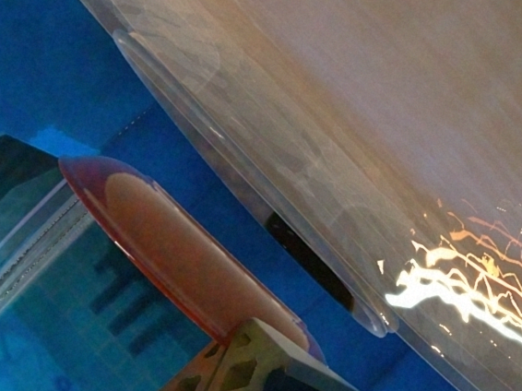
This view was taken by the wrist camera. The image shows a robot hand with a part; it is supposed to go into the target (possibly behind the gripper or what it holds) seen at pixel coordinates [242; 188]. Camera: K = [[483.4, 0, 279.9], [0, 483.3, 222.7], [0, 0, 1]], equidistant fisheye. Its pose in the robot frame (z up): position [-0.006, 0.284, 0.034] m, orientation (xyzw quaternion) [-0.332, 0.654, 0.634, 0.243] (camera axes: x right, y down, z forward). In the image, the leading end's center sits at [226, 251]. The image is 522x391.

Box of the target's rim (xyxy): [121, 42, 372, 326]
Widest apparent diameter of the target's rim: 378 px
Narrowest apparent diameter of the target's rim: 29 px
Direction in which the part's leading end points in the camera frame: [0.68, -0.72, 0.12]
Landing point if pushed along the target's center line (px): [265, 216]

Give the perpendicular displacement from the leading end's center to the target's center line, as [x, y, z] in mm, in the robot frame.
[15.0, -15.3, 0.0]

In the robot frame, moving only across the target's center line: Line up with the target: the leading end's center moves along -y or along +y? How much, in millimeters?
Hard to tell from this view: probably between 27.0 mm -y and 3.0 mm -y. I'd look again from closer, or from another side.

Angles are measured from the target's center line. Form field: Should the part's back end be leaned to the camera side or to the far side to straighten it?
The back end should be leaned 3° to the far side.

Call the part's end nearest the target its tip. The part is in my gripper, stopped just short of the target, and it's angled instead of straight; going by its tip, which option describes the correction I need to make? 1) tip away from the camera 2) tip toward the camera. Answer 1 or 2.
2

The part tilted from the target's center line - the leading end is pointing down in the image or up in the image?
Up

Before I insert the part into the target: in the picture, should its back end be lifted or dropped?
Lifted

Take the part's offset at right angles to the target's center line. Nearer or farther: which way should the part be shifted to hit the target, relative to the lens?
Nearer

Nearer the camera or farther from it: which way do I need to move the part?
Nearer the camera.

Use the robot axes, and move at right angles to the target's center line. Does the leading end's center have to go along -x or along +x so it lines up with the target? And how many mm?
15.0 mm +x

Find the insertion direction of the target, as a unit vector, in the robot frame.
[0.00, 0.00, -1.00]

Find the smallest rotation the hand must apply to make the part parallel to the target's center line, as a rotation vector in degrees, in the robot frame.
[-3, 4, 0]
